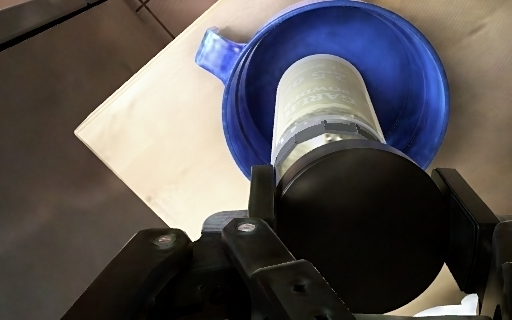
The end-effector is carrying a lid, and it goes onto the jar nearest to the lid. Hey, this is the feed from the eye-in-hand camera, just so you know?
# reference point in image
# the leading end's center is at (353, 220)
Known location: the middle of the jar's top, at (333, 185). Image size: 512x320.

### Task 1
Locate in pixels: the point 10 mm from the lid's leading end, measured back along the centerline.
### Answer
(359, 231)
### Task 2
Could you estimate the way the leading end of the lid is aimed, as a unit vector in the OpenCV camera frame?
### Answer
[0.00, -0.22, 0.97]
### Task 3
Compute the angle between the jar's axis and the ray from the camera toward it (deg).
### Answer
28°
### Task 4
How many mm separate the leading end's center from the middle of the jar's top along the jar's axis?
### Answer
39.6 mm
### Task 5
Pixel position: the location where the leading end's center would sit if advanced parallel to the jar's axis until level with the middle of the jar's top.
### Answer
(341, 164)
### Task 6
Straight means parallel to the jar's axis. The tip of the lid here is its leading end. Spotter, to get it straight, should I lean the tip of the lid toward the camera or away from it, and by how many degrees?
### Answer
Toward the camera, 11°
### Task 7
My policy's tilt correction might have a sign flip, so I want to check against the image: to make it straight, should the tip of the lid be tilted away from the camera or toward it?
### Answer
The tip should be tilted toward the camera.
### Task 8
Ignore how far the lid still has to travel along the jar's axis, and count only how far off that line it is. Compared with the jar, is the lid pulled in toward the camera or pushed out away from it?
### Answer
Pulled in
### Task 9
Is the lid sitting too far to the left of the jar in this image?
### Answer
No
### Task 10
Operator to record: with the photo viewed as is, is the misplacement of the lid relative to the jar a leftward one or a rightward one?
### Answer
Rightward
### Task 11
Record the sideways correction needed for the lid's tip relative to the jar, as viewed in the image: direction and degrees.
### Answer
Right, 6°
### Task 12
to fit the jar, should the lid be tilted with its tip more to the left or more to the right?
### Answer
right
